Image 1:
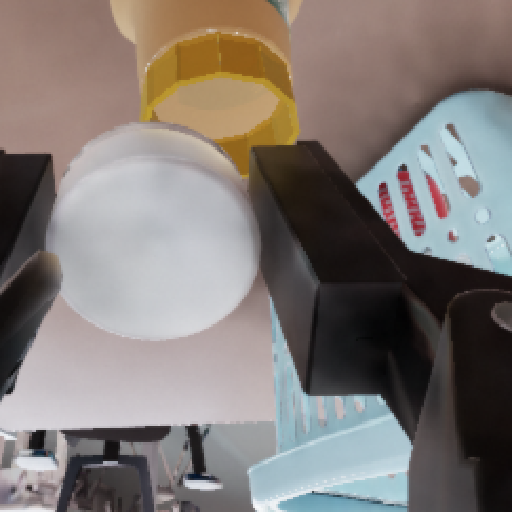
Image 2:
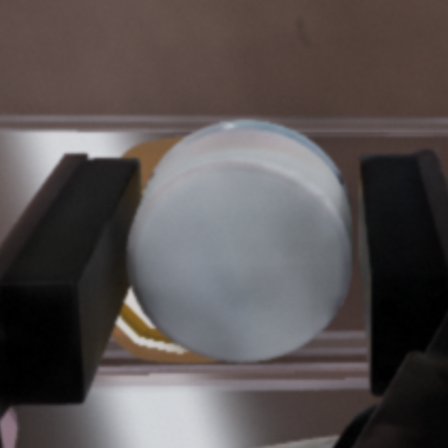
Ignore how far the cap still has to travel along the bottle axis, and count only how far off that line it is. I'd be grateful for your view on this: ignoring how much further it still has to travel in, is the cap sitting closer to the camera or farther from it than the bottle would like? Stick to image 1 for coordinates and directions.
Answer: farther
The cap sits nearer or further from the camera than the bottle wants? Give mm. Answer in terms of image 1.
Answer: Further, 8.5 mm.
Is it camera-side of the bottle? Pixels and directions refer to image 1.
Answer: No.
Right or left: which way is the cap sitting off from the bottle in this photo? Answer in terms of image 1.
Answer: left
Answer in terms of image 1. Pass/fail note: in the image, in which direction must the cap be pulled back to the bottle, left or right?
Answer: Right
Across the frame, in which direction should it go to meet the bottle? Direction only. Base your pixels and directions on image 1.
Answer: right
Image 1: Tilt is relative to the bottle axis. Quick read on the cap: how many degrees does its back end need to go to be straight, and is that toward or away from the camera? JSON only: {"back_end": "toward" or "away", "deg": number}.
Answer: {"back_end": "away", "deg": 26}
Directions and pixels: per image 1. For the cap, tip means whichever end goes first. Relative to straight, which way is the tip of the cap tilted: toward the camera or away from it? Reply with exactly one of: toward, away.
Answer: away
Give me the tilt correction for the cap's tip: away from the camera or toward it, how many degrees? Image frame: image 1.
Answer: Toward the camera, 26°
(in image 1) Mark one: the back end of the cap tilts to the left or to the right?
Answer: right
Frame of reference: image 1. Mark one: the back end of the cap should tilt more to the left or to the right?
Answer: left
